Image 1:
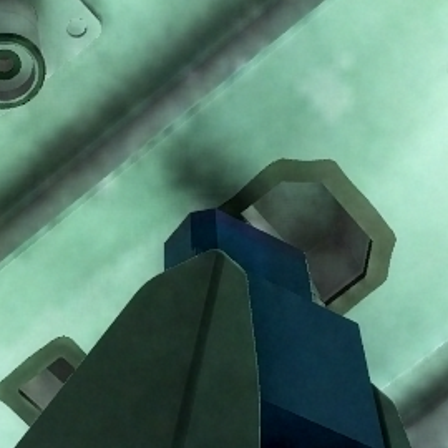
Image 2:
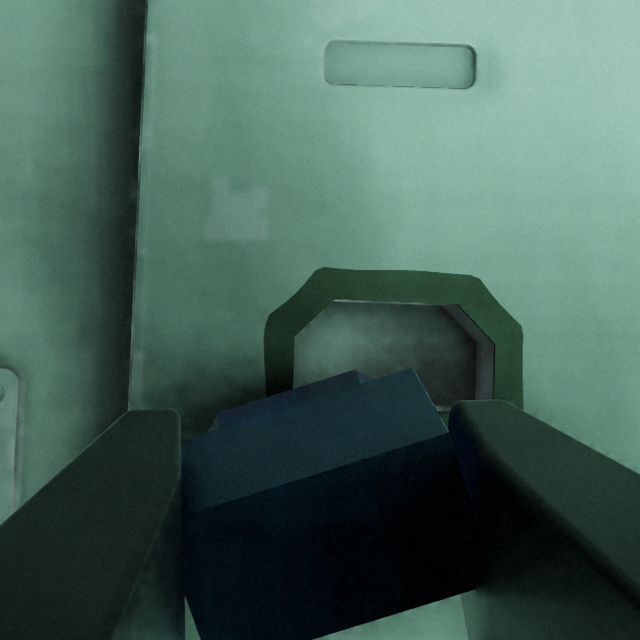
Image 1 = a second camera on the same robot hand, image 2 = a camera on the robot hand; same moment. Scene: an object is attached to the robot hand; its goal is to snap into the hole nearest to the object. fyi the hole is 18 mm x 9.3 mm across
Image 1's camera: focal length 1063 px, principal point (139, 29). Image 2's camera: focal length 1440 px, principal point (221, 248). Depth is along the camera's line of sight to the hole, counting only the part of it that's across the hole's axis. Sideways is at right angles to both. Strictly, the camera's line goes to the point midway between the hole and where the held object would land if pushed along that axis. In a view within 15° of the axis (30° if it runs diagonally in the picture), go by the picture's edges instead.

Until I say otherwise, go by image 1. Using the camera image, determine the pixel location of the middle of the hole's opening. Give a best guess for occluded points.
(316, 237)
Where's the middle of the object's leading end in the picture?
(241, 251)
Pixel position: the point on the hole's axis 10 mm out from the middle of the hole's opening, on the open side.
(343, 283)
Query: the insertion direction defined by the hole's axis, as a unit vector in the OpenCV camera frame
[-0.14, -0.34, 0.93]
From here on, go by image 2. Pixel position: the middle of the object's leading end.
(299, 431)
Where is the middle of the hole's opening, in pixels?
(396, 355)
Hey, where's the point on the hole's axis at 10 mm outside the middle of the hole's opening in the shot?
(407, 357)
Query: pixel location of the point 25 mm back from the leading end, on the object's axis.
(326, 543)
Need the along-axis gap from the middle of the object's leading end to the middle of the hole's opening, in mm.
5.6 mm
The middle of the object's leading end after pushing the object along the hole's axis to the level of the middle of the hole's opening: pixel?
(297, 426)
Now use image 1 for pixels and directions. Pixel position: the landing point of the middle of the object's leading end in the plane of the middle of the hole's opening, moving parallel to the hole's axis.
(230, 226)
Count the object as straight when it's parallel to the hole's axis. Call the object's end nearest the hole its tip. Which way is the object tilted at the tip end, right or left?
Right
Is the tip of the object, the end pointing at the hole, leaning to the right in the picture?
Yes
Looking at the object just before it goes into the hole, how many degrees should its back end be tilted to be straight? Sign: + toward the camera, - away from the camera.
+7°
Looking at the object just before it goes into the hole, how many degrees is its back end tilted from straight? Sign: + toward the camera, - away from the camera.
-7°
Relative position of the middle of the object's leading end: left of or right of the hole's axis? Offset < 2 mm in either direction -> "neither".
left
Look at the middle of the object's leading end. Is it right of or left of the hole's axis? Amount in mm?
left, 8.8 mm
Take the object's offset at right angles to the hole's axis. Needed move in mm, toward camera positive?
-7.0 mm
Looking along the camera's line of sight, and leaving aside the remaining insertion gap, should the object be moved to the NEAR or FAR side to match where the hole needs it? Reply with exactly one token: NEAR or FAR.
FAR
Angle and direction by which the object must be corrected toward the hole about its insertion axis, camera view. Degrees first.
22° clockwise
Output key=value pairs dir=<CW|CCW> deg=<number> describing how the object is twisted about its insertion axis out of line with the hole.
dir=CCW deg=22
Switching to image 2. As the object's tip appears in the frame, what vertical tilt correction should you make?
Tip tilted down
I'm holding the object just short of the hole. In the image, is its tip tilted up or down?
Up
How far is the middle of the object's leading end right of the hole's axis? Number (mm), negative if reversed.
-9.1
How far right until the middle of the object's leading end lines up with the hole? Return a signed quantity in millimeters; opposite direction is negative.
9.1
